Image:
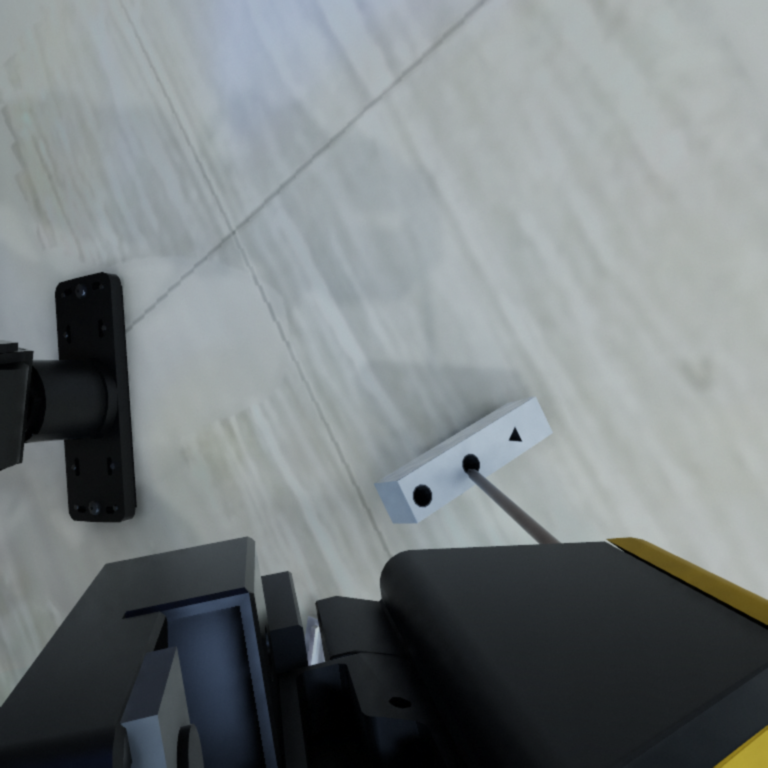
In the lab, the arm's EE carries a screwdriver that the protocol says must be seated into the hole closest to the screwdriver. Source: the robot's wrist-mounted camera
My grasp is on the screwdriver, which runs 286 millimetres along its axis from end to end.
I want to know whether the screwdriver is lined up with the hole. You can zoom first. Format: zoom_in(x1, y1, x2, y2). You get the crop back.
zoom_in(420, 430, 520, 530)
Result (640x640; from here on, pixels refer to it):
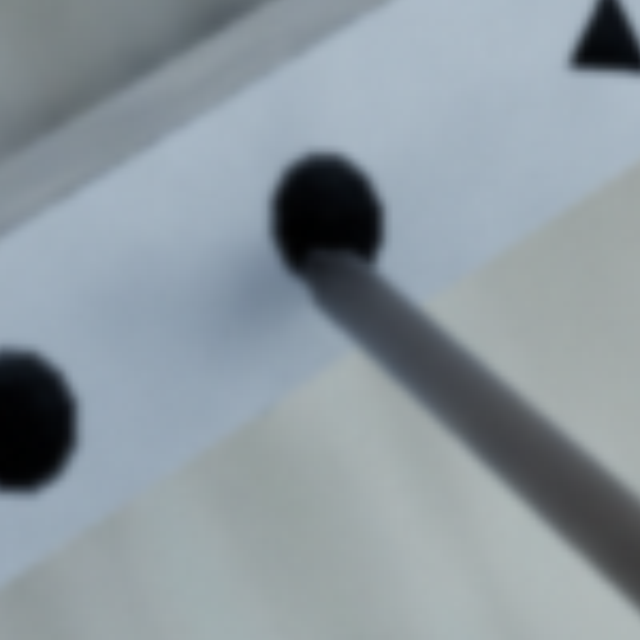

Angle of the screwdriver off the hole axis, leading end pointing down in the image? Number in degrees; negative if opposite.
-13.1

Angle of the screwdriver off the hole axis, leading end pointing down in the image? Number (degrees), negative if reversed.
-13.1

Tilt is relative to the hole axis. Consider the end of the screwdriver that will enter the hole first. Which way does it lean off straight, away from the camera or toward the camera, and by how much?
Away from the camera, 23.4°

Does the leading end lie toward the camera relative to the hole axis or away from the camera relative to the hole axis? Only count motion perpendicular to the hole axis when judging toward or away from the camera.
toward

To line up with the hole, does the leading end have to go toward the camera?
no

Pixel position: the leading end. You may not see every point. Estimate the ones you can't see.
[313, 259]

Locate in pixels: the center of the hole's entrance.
[327, 221]

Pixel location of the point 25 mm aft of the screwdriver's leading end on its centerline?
[396, 334]

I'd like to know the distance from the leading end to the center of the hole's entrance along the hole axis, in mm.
0 mm

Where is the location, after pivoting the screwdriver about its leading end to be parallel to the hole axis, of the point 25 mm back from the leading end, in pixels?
[519, 234]

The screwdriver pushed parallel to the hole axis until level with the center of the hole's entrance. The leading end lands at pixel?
[310, 260]
